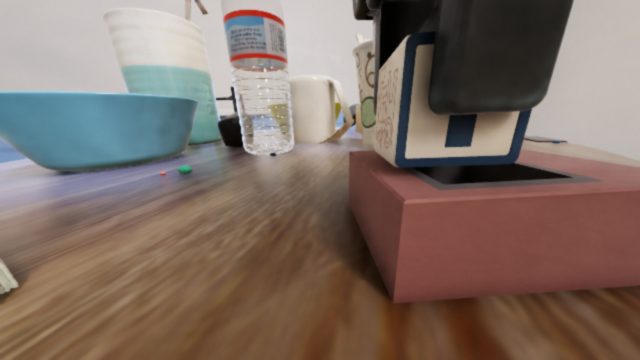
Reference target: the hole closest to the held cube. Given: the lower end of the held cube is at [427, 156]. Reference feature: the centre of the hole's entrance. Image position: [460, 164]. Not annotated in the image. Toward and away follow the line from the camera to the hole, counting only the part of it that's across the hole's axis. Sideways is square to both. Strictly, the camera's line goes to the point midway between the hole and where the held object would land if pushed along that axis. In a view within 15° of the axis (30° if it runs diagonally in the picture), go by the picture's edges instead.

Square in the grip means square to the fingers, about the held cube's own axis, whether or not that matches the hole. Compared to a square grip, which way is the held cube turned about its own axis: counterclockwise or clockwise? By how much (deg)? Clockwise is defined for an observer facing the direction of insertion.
Clockwise, 8 degrees
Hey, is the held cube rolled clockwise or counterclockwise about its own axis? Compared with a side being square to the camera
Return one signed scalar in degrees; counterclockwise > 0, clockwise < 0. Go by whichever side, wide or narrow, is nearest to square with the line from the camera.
25
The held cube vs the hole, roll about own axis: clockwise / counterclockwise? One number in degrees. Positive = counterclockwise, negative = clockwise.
-6
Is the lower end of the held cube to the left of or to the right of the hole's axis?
Left
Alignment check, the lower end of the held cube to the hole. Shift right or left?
Right
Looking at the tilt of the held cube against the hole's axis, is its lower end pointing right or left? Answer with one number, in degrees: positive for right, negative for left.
1
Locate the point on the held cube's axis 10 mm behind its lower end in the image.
[431, 124]
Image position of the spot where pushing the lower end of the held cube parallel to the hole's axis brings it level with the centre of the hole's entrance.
[426, 162]
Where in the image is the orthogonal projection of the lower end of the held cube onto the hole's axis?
[462, 158]
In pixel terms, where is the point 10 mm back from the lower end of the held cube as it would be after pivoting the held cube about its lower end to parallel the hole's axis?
[432, 124]
